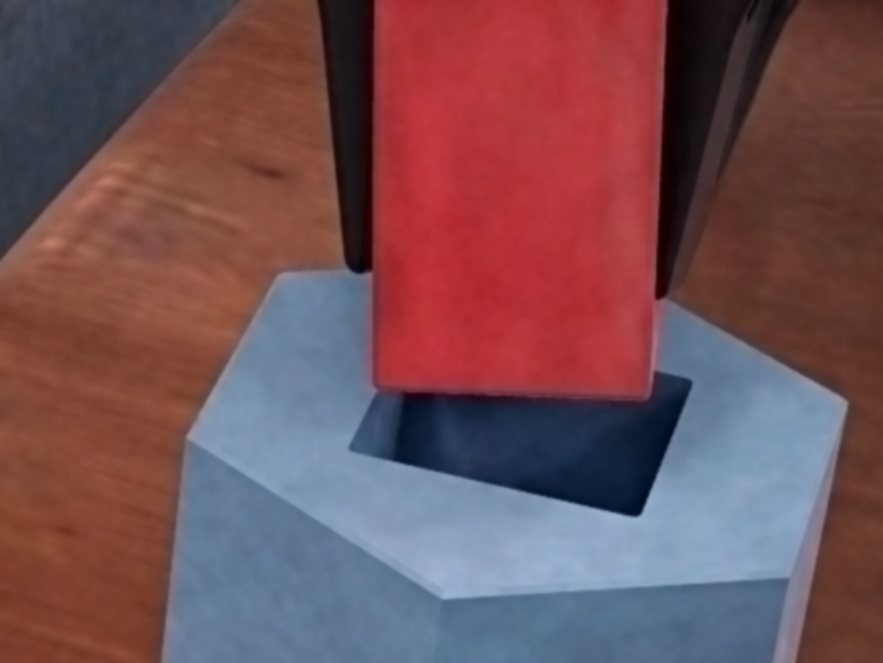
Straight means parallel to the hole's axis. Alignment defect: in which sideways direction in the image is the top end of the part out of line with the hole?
Left
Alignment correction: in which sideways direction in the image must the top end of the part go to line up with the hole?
Right
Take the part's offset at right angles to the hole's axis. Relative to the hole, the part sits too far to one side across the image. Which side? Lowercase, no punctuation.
left
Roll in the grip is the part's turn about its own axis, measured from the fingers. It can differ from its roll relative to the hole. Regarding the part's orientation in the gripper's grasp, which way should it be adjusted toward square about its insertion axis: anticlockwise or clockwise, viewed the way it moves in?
Clockwise
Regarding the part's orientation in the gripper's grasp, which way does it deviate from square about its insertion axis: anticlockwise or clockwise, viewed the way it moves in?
Anticlockwise
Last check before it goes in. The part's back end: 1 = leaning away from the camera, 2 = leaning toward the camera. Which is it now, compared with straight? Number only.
1
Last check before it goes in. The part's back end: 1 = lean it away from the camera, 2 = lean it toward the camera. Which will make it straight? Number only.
2
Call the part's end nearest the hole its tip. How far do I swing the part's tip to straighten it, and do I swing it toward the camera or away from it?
9°, away from the camera
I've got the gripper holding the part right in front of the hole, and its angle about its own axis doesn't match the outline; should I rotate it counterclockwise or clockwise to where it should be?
Rotate it 8° clockwise.
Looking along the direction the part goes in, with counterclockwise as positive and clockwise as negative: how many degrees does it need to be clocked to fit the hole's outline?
-8°
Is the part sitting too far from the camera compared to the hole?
Yes
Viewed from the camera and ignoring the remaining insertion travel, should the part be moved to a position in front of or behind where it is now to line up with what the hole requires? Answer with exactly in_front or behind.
in_front
